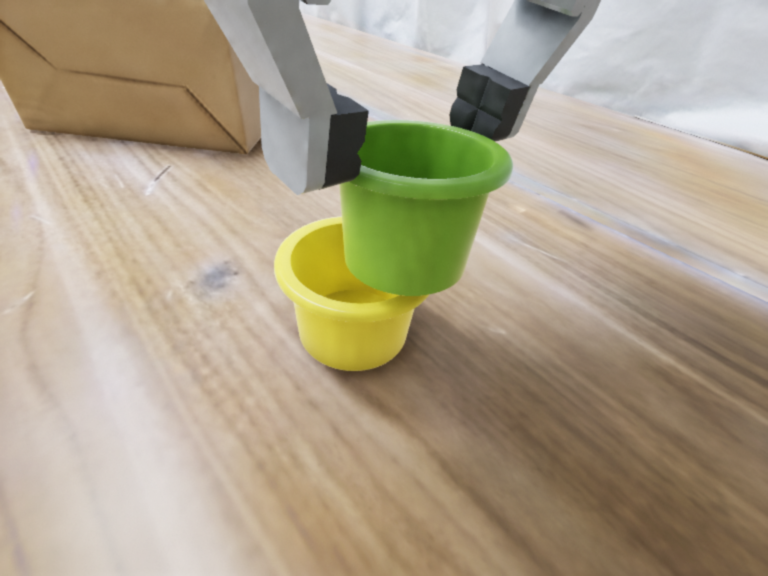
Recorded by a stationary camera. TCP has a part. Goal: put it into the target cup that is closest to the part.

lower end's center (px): (404, 258)
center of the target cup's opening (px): (357, 257)
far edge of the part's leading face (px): (405, 228)
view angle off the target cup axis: 53 deg
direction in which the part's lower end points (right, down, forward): [-0.06, 0.78, 0.63]
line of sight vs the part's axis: 56 deg
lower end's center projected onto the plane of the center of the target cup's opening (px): (403, 268)
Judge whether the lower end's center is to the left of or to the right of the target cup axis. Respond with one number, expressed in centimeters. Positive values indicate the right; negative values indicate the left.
1.58
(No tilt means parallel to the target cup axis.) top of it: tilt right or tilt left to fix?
right
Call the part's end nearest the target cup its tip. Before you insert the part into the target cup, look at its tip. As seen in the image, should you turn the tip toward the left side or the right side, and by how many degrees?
The left side, 2 degrees
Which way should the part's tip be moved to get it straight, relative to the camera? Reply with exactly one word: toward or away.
away
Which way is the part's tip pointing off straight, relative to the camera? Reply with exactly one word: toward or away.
toward
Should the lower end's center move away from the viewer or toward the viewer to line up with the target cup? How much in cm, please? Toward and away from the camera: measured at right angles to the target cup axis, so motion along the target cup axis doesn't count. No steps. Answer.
0.34 cm away
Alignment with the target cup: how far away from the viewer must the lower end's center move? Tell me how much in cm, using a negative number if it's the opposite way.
0.34
